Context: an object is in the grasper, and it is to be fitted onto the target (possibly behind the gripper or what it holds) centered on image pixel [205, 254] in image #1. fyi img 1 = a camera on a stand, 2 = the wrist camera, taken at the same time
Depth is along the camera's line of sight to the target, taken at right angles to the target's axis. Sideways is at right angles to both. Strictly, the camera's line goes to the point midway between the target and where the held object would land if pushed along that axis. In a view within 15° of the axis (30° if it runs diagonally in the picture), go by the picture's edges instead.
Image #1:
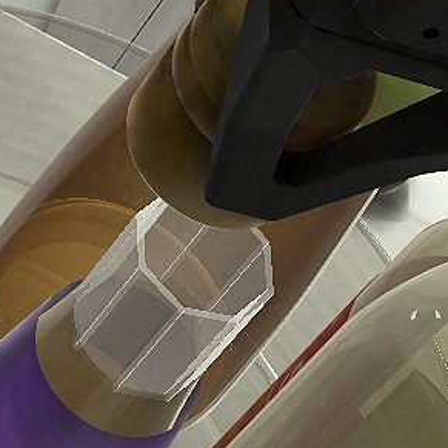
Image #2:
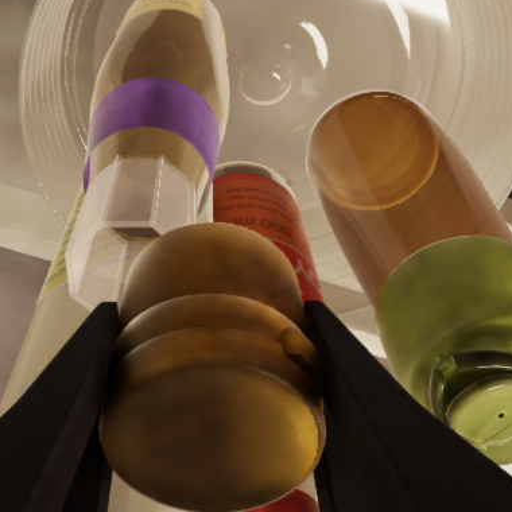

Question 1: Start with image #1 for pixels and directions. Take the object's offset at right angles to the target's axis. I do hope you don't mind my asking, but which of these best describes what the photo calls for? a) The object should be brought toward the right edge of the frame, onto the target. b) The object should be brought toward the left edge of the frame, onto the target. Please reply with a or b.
a
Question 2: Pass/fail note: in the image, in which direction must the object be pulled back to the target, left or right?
Right
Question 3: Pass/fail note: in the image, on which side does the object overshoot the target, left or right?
Left
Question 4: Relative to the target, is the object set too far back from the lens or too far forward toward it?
Too far back from the lens, 13 mm.
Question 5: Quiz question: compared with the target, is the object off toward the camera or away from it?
Away from it
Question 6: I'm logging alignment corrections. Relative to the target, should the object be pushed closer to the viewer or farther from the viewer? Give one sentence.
It should be pushed closer to the viewer.
